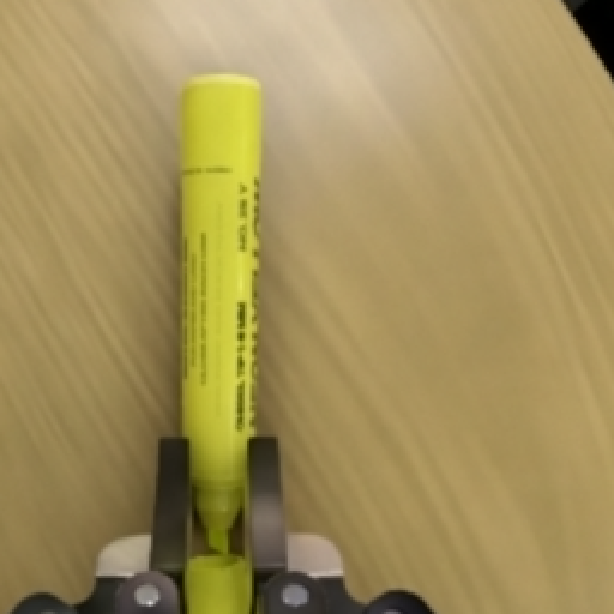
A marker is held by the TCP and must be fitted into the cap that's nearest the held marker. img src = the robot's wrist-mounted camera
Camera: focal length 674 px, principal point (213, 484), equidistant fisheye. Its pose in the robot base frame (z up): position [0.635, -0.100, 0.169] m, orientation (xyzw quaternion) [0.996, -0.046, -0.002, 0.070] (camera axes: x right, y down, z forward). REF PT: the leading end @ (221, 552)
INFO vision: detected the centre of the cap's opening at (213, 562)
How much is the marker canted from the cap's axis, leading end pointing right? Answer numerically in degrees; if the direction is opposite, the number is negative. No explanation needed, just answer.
-5
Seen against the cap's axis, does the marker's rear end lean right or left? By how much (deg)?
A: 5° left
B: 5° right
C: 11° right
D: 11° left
B
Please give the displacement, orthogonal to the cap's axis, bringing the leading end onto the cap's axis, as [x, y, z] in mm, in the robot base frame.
[-2.1, 0.0, 5.2]
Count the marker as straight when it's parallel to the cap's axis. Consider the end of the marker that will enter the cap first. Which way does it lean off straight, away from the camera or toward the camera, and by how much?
Away from the camera, 12°
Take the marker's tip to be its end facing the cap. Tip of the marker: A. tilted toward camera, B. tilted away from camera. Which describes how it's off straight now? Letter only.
B
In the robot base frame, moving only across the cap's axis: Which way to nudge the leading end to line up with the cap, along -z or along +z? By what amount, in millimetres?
Hard to tell from this view: somewhere between 0.0 mm and 11.0 mm +z. I'd look again from closer, or from another side.
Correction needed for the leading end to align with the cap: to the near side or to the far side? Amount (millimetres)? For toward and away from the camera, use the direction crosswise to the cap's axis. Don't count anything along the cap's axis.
Hard to tell from this view: somewhere between 14.0 mm to the near side and 3.0 mm to the near side. I'd look again from closer, or from another side.
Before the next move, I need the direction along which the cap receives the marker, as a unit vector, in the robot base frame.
[0.00, -1.00, 0.00]
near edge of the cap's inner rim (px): (213, 569)
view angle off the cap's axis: 76°
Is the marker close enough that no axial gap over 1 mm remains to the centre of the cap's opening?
yes
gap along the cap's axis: 0.9 mm
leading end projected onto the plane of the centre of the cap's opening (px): (221, 556)
